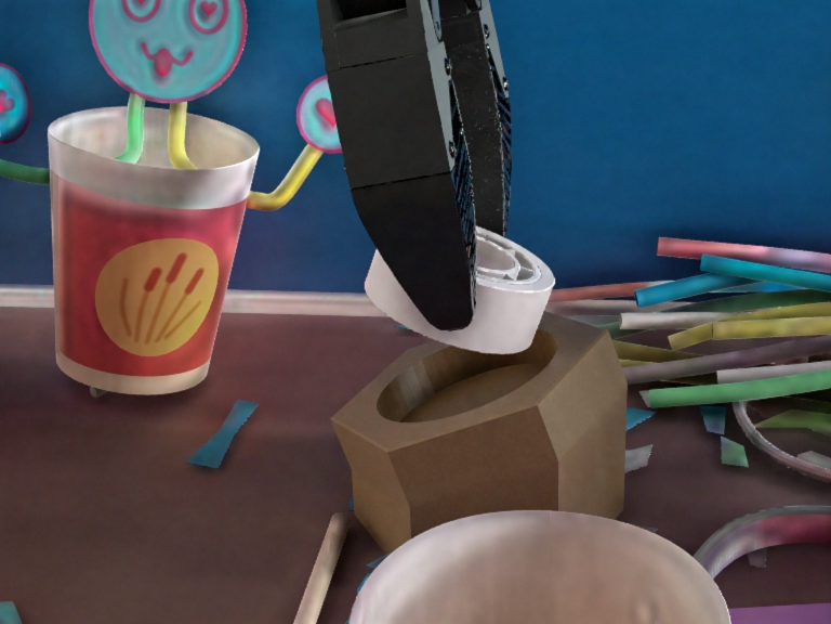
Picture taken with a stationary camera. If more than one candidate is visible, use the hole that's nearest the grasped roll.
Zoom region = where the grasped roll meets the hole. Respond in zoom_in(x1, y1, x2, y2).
zoom_in(310, 180, 690, 560)
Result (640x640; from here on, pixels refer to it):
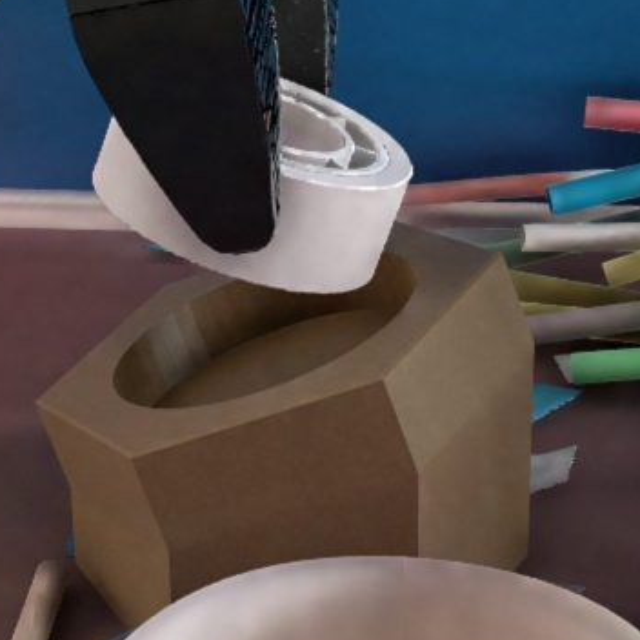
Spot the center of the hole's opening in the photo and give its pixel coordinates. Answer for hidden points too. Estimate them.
[263, 326]
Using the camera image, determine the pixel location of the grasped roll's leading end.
[233, 222]
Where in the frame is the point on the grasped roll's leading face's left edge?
[92, 186]
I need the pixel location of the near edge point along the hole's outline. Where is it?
[284, 382]
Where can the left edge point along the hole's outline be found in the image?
[112, 385]
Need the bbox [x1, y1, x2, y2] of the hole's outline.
[112, 250, 416, 408]
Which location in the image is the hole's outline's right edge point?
[414, 267]
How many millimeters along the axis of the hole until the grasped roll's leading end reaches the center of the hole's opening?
21.0 mm
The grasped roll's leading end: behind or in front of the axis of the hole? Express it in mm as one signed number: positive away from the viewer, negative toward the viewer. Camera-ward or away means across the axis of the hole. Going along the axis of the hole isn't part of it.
-2.8
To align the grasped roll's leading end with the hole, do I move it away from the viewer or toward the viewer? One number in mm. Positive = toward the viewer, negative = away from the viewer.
-2.8
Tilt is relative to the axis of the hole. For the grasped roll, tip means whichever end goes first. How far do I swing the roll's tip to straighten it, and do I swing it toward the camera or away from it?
7°, toward the camera
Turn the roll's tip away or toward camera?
toward
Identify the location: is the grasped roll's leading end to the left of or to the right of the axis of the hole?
right
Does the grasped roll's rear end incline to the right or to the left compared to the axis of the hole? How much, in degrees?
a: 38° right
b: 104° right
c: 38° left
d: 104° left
a
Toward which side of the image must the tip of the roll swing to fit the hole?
Right
